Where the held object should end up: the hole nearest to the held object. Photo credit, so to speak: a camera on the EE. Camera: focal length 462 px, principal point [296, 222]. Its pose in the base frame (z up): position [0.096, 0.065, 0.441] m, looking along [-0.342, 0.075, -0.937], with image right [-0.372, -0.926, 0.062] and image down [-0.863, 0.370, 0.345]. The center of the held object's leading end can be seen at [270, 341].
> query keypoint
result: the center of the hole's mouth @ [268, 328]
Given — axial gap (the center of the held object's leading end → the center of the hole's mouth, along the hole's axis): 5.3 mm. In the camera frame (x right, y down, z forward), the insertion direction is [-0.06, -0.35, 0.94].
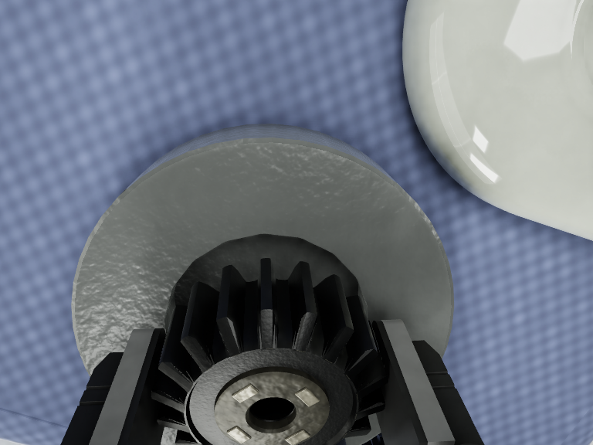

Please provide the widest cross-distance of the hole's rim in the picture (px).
202 px
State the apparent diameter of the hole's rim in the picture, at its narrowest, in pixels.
174 px
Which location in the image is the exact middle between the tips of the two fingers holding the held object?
[271, 361]
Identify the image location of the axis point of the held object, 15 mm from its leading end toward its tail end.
[271, 387]
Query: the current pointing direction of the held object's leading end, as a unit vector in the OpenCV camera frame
[-0.07, -0.49, 0.87]
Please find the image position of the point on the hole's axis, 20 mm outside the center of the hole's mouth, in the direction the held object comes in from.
[268, 377]
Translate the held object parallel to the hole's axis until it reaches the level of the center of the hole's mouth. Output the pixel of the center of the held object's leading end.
[270, 329]
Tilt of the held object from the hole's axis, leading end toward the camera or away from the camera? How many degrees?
toward, 9°
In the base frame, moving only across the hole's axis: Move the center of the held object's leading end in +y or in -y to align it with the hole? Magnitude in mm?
+y, 0.4 mm
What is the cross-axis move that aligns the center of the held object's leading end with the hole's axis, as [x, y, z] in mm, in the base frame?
[0.6, 0.4, 0.0]
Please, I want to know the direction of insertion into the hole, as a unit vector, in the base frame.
[0.00, 0.00, -1.00]
